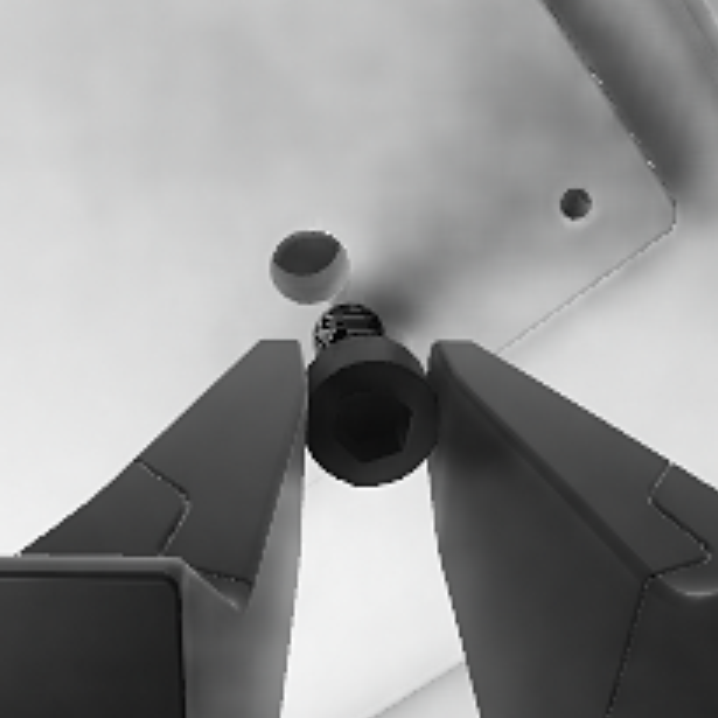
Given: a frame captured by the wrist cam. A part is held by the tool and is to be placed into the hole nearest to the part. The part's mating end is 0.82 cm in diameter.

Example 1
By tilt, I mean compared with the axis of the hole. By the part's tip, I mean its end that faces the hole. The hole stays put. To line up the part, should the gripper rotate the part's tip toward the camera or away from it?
Rotate the tip 6.7° toward the camera.
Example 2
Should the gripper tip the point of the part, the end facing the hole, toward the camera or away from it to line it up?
Toward the camera
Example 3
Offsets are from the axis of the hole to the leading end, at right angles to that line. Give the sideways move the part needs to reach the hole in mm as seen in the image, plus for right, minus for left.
-2 mm
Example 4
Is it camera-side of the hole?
No.
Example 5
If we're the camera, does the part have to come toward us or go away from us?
toward us
